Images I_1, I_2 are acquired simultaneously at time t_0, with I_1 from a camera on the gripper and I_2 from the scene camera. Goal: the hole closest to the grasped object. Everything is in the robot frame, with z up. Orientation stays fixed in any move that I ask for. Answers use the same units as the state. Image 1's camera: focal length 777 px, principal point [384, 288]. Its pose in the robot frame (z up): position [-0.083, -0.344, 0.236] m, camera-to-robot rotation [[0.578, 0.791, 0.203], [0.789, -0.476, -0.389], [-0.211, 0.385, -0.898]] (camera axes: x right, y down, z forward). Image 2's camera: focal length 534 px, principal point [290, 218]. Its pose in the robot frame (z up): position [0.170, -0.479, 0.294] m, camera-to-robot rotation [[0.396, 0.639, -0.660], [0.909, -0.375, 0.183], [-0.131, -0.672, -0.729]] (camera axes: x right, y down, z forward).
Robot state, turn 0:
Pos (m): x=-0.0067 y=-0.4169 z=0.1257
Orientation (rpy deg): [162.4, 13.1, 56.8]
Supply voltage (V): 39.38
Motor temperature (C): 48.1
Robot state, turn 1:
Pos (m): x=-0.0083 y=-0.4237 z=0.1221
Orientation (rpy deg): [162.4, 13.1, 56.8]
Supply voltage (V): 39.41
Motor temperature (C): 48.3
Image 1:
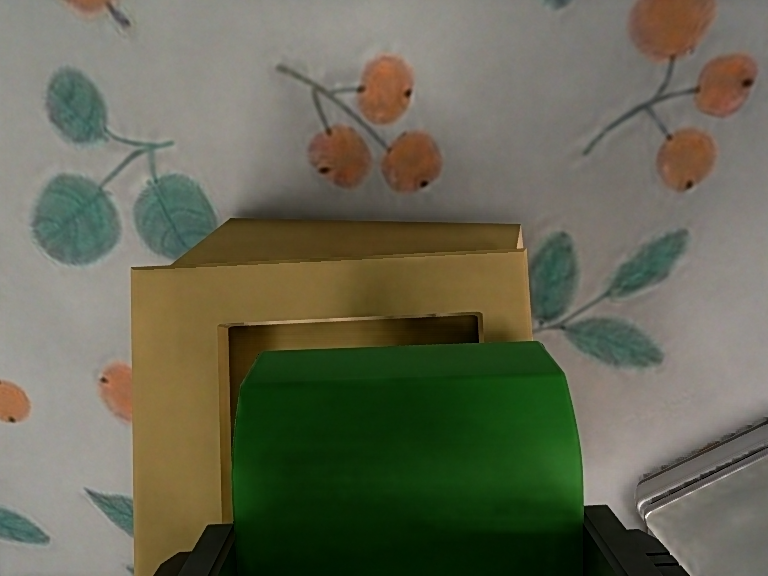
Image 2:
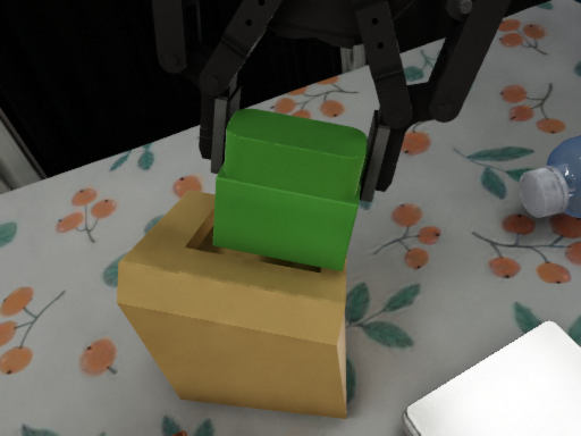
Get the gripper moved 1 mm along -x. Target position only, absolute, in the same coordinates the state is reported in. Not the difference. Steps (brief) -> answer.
Now at x=-0.0083 y=-0.4237 z=0.1221
Move by x=-0.0010 y=0.0000 z=0.0000
x: -0.0083 - 0.0010 = -0.0093
y: -0.4237 + 0.0000 = -0.4237
z: 0.1221 + 0.0000 = 0.1221
So: x=-0.0093 y=-0.4237 z=0.1221

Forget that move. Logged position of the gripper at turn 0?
x=-0.0067 y=-0.4169 z=0.1257

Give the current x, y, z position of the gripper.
x=-0.0083 y=-0.4237 z=0.1221
